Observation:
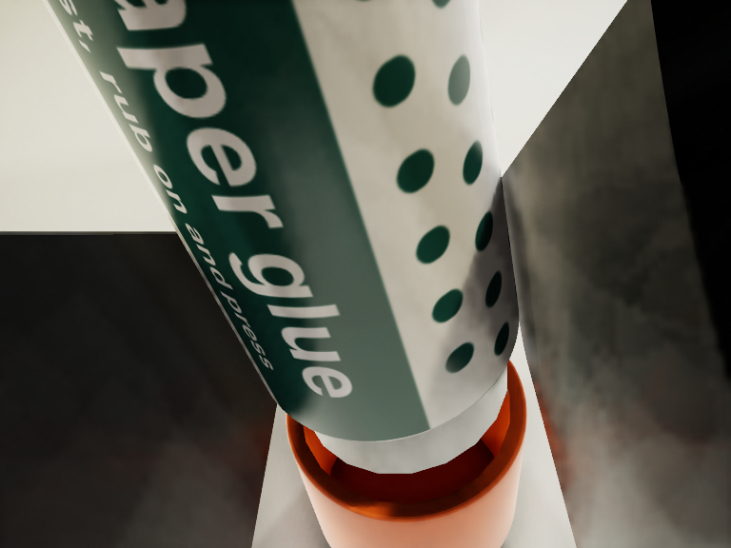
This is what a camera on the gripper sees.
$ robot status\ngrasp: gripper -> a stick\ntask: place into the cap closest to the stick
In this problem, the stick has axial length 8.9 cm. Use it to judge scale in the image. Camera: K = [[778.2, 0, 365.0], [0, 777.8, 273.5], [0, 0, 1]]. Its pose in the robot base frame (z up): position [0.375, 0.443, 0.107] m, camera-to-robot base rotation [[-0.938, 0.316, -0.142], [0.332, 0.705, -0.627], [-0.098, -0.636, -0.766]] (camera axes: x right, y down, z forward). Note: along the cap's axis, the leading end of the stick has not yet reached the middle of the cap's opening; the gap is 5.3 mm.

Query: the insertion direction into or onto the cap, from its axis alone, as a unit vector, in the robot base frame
[0.00, 0.00, -1.00]

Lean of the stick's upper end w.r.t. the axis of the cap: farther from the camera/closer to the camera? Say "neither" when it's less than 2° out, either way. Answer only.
Farther

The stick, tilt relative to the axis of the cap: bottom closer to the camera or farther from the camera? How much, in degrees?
Closer, 3°

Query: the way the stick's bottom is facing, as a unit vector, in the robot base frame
[-0.11, 0.08, -0.99]

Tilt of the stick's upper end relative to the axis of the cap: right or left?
Left

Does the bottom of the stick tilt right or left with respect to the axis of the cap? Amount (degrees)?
Right, 7°

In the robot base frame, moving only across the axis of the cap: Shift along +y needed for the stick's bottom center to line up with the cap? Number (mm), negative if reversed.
0

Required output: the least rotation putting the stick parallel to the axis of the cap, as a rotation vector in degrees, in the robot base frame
[-5, -6, 0]

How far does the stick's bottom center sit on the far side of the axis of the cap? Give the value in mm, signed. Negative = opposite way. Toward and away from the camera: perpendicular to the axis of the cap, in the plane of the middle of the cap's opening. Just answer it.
0

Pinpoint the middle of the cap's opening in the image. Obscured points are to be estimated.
(404, 403)

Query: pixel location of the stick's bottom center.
(403, 379)

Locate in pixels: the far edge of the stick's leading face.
(395, 301)

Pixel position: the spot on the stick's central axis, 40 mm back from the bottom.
(305, 89)

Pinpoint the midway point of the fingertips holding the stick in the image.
(377, 246)

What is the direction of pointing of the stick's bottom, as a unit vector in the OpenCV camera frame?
[0.22, 0.65, 0.72]

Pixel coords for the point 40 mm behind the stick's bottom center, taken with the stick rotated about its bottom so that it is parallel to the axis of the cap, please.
(371, 93)

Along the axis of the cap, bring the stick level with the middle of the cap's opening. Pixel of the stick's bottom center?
(406, 403)

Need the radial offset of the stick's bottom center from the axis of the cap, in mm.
0 mm
